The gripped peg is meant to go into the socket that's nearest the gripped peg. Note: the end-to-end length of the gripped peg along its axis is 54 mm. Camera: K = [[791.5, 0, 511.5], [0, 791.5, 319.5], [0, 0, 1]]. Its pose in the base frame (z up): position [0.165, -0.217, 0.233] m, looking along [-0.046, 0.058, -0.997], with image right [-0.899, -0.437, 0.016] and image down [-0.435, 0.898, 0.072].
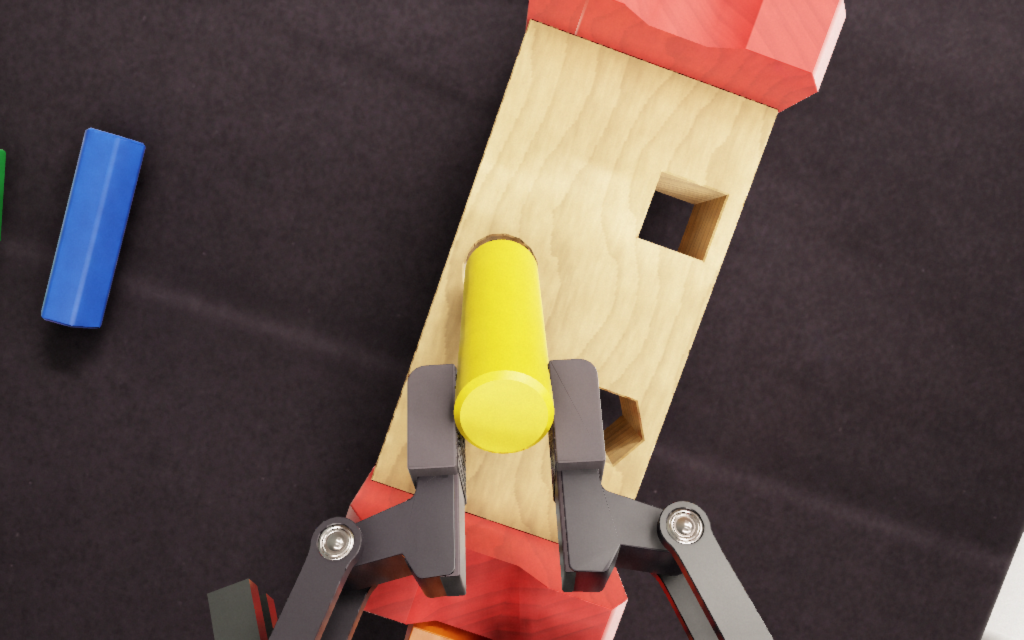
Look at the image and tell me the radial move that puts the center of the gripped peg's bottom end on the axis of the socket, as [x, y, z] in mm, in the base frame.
[0.2, 0.2, 0.0]
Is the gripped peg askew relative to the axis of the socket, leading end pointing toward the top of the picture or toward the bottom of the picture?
up
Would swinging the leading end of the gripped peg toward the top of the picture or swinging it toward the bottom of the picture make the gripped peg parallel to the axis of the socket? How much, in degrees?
24° down
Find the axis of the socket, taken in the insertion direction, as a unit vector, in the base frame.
[0.00, 0.00, -1.00]
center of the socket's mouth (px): (500, 272)
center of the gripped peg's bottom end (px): (501, 271)
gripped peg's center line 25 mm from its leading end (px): (502, 327)
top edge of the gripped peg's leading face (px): (501, 237)
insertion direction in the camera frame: [-0.02, -0.07, 1.00]
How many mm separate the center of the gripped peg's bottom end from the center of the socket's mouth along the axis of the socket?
Hard to tell from nearly end-on: about 0 to 8 mm. A look from the side would settle it.
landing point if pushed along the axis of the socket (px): (501, 271)
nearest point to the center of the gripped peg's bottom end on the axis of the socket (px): (500, 272)
